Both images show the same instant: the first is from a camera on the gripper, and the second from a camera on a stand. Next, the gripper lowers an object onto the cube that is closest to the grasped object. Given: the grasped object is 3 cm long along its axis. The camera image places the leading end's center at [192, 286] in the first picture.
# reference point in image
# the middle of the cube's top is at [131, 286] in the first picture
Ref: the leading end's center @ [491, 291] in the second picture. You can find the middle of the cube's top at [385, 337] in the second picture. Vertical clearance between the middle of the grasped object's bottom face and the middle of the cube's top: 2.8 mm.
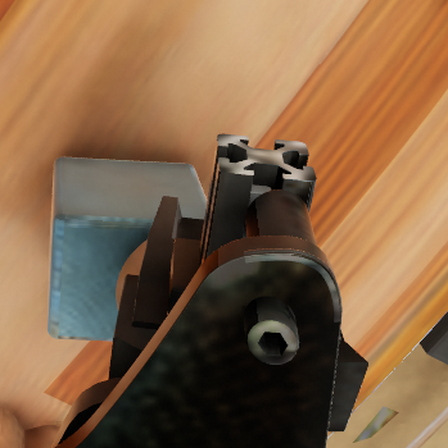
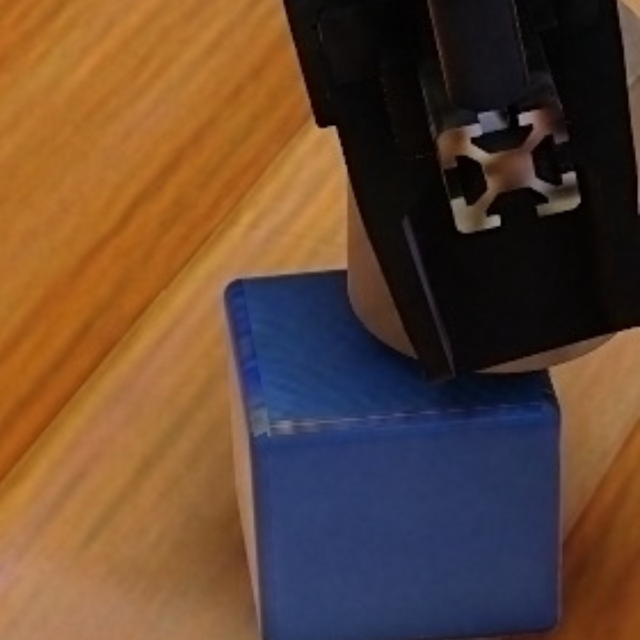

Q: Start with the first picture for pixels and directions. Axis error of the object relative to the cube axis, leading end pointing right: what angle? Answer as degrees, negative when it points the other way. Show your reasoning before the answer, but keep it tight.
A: Leading end at [192, 286]
10 mm back along its center line: [202, 317]
If it were straight, that would be at [201, 316]
The difference has a component of 0.9 px right
At about 5.66 px/mm, that's 0.9 / 5.66 = 0.2 mm
Its back end leans asin(0.2 / 10) = 1° that way, so its leading end points left
Final answer: -1
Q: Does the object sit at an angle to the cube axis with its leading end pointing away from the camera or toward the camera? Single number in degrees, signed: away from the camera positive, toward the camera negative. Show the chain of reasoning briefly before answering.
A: Leading end at [192, 286]
10 mm back along its center line: [202, 317]
If it were straight, that would be at [201, 316]
The difference has a component of 1.3 px away from the camera
At about 4.35 px/mm, that's 1.3 / 4.35 = 0.3 mm
Its back end leans asin(0.3 / 10) = 2° that way, so its leading end points toward the camera
Final answer: -2
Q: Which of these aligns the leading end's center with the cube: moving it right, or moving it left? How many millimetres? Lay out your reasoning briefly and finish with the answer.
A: Leading end at [192, 286], cube at [131, 286]
Gap along the axis ≈ 2.8 mm
Pushed straight on, it lands at [190, 278]
Its miss has a component of 59.8 px right
Scale that way ≈ 5.26 px/mm
Offset = 59.8 / 5.26 = 11.4 mm
Final answer: left, 11.4 mm
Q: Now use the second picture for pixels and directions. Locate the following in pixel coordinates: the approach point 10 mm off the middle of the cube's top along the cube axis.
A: [382, 255]
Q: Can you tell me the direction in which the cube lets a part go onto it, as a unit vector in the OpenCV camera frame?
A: [0.11, 0.83, 0.54]
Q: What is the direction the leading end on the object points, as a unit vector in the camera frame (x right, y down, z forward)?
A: [0.09, 0.82, 0.56]
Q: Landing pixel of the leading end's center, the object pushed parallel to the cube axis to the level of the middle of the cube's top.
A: [491, 313]
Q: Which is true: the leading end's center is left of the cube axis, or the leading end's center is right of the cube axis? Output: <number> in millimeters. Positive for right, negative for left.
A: 10.7
